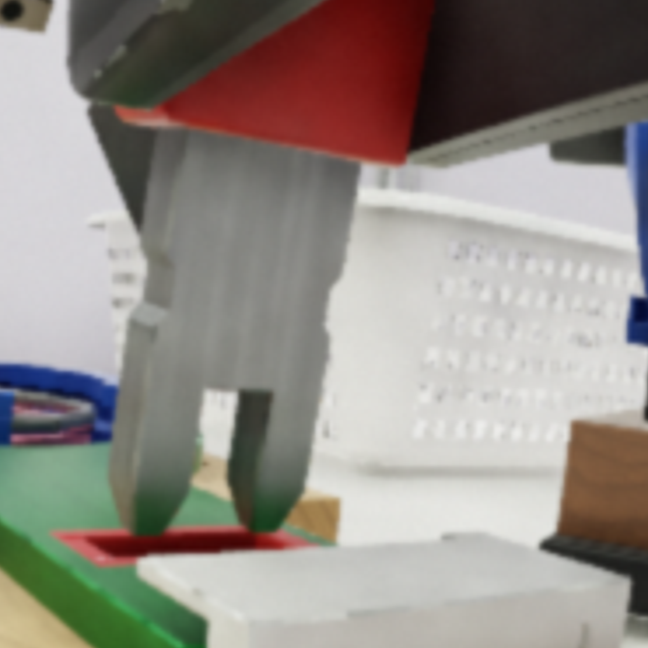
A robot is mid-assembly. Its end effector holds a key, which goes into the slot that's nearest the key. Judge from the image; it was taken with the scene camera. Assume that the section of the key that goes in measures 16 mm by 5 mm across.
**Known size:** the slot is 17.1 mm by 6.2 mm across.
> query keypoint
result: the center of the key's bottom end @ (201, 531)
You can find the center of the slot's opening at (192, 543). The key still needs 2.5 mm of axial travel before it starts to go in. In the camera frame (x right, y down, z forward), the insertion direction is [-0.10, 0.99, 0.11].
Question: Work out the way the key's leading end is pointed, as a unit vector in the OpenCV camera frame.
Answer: [-0.17, 0.96, 0.21]
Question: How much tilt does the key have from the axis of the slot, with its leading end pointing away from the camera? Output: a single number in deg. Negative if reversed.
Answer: 6
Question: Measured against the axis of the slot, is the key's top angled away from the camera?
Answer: No
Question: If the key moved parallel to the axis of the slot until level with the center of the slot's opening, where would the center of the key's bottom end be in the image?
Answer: (199, 561)
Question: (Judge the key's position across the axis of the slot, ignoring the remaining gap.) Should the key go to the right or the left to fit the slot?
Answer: It should go to the left.
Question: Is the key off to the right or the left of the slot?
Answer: It's off to the right.
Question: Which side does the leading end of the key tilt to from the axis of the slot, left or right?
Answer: Left
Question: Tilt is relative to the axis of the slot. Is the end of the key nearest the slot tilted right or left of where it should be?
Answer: left
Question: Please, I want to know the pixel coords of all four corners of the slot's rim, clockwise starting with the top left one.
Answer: (86, 537), (257, 531), (295, 547), (116, 556)
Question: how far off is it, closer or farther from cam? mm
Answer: closer, 6.5 mm
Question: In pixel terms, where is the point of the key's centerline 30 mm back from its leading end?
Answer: (260, 160)
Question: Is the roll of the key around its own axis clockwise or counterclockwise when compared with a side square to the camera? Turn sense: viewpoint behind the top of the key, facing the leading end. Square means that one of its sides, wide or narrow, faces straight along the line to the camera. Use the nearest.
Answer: Counterclockwise
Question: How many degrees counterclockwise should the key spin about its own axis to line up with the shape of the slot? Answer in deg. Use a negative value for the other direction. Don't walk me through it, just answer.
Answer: 0
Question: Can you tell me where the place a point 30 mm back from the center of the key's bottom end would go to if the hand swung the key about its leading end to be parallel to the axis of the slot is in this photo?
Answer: (235, 160)
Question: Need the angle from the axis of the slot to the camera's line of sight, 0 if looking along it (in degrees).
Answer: 77°
